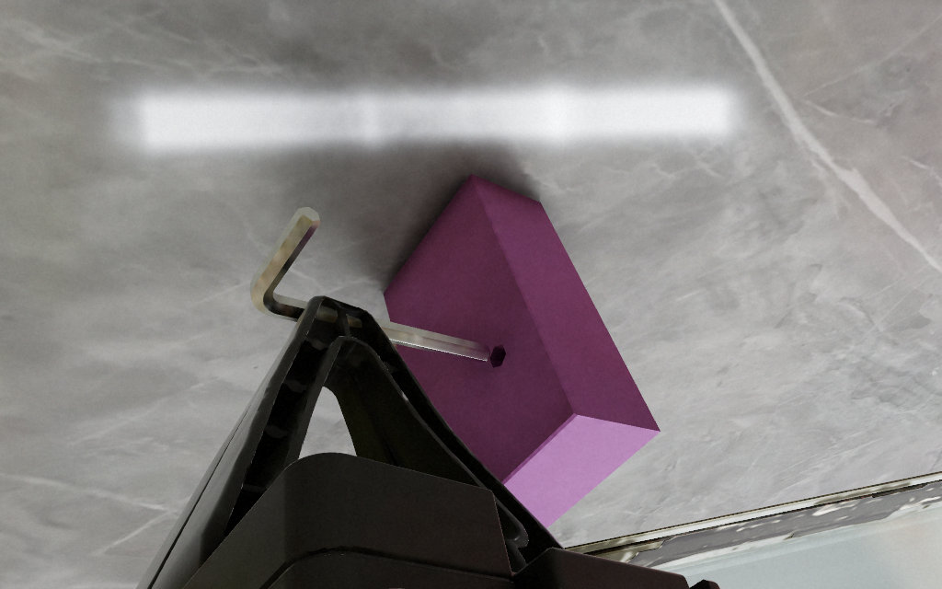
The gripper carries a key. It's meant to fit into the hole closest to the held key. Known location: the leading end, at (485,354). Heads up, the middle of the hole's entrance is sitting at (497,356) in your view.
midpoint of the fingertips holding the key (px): (336,313)
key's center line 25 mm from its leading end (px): (402,333)
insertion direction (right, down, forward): [0.79, 0.23, 0.56]
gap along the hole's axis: 4 mm
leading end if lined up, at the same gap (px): (486,353)
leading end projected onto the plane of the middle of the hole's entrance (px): (497,356)

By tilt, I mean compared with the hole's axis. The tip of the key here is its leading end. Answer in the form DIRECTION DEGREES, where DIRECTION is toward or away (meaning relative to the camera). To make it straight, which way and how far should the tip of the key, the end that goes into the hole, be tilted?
toward 5

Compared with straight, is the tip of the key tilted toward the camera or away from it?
The tip is tilted 5° away from the camera.

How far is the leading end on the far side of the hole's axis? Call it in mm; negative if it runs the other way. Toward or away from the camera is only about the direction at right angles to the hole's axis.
0
